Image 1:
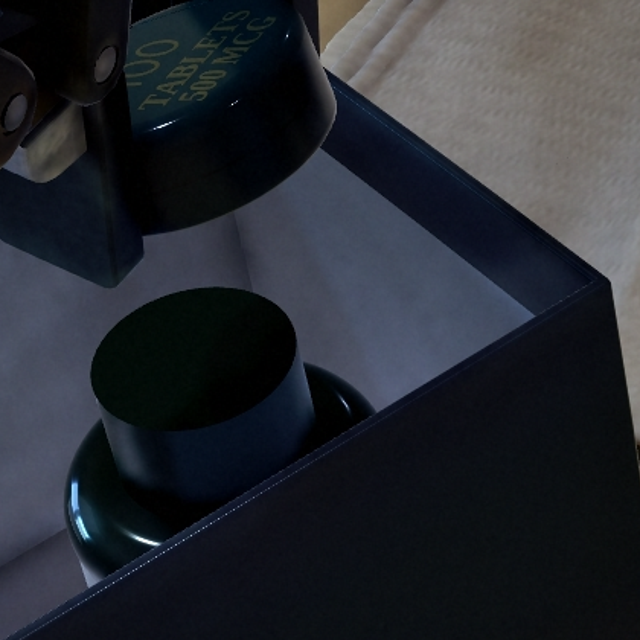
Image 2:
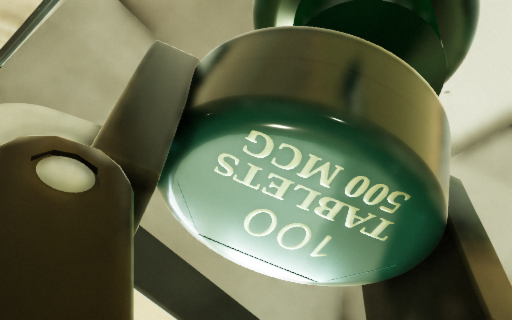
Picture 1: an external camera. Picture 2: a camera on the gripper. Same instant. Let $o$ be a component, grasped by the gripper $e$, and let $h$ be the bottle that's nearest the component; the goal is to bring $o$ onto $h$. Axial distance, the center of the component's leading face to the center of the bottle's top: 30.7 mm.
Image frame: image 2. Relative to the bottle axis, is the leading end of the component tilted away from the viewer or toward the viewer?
toward

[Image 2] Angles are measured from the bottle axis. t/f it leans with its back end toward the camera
false

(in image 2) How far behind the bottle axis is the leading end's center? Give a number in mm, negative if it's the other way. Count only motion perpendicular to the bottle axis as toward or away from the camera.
-7.5

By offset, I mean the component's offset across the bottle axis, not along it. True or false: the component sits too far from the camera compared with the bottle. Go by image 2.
False
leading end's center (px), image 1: (208, 156)
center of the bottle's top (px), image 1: (193, 357)
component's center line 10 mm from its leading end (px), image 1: (180, 97)
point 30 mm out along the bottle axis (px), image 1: (149, 200)
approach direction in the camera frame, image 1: [0.21, 0.73, 0.65]
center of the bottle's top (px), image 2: (363, 74)
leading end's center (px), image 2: (312, 131)
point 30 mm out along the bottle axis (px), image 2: (364, 170)
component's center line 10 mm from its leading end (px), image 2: (298, 183)
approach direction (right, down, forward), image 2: [0.13, -0.60, 0.79]
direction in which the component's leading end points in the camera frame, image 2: [0.25, -0.75, 0.61]
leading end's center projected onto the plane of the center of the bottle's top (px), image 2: (322, 38)
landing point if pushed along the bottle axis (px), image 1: (249, 317)
